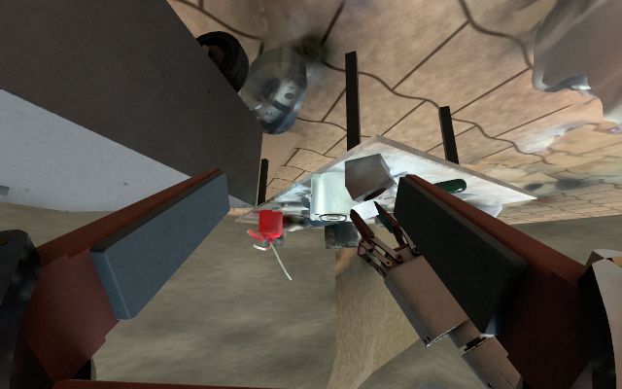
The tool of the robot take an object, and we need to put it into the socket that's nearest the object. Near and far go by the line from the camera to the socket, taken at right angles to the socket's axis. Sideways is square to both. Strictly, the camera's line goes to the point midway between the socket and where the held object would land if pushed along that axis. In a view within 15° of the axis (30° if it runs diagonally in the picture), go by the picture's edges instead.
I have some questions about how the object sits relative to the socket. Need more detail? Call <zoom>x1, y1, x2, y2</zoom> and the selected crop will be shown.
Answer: <zoom>310, 160, 410, 260</zoom>
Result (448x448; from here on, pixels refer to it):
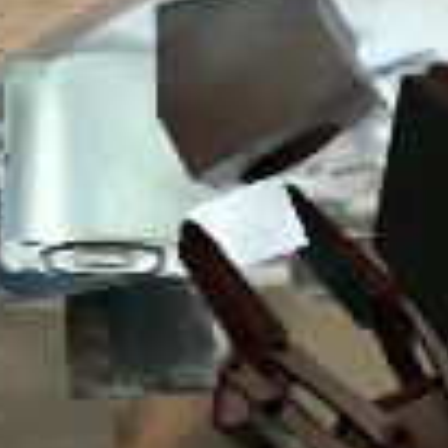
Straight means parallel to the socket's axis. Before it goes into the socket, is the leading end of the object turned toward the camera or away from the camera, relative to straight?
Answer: toward
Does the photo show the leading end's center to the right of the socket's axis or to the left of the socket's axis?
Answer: left
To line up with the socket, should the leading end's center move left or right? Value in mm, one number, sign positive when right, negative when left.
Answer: 25.9
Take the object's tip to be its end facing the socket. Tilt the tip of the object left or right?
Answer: Left
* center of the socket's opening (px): (289, 155)
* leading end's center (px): (234, 194)
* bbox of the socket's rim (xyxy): [240, 125, 339, 183]
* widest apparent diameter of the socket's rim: 111 px
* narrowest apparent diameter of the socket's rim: 26 px
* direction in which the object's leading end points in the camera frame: [-0.34, -0.92, 0.19]
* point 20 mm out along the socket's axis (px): (315, 199)
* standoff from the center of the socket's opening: 4.2 mm
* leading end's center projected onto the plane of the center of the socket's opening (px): (229, 185)
